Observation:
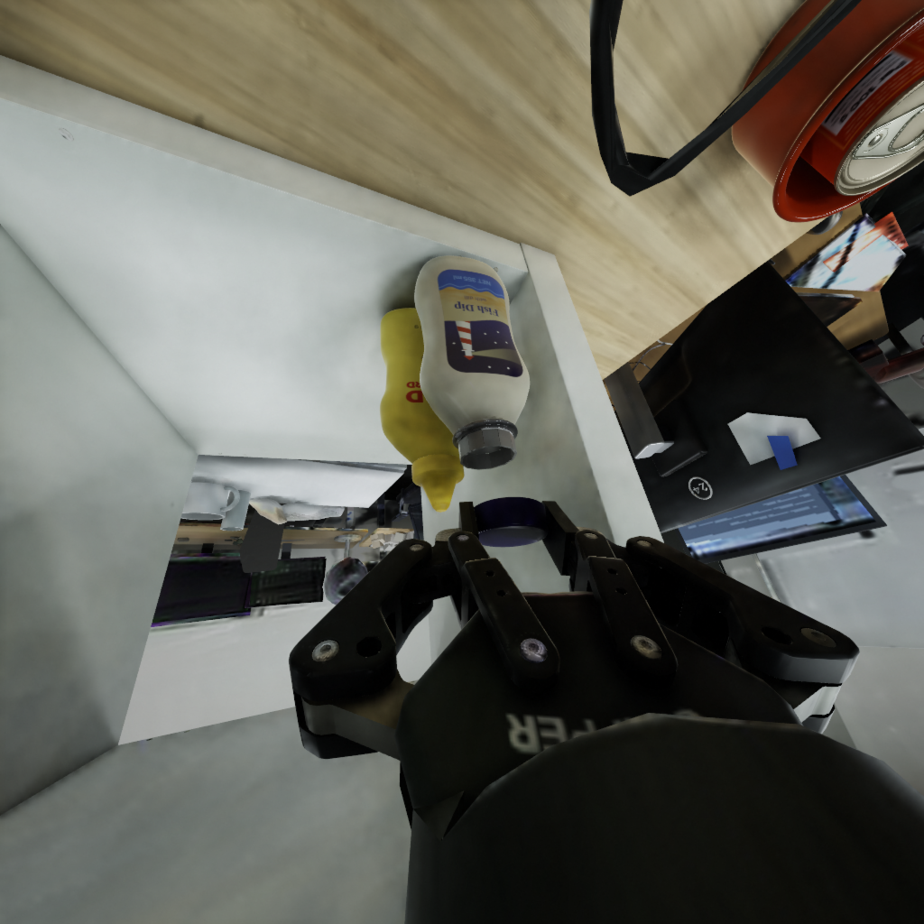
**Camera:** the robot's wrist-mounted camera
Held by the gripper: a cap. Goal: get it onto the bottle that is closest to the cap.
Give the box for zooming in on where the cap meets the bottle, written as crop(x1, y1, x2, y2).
crop(430, 390, 610, 570)
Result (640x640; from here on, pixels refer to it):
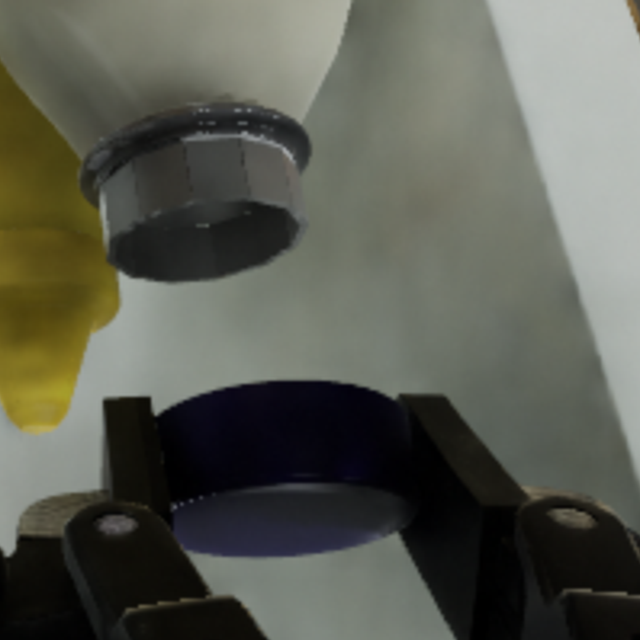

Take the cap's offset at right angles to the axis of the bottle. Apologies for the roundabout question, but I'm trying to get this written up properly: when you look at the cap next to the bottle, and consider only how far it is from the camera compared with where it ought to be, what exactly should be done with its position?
Move it farther from the camera

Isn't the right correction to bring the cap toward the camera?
No

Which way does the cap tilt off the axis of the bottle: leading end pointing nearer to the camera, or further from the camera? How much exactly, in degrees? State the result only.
7° further

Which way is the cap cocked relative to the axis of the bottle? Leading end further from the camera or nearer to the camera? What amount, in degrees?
7° further

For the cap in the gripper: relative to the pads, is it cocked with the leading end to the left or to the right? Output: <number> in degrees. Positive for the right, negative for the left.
0

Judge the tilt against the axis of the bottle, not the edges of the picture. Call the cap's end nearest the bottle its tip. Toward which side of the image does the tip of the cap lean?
Right

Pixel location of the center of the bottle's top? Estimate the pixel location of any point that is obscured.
(206, 243)

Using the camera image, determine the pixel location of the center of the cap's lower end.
(273, 432)

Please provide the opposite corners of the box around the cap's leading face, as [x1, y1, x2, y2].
[142, 378, 407, 476]

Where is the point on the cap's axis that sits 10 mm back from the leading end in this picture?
(279, 496)

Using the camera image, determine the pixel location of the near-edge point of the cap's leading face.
(267, 379)

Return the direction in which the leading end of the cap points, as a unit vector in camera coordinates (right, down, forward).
[-0.02, -0.86, 0.51]

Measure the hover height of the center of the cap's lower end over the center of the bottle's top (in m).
0.0344

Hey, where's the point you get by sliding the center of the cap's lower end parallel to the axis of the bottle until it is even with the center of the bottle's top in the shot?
(237, 231)

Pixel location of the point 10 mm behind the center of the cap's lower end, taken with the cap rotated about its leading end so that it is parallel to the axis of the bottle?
(284, 497)
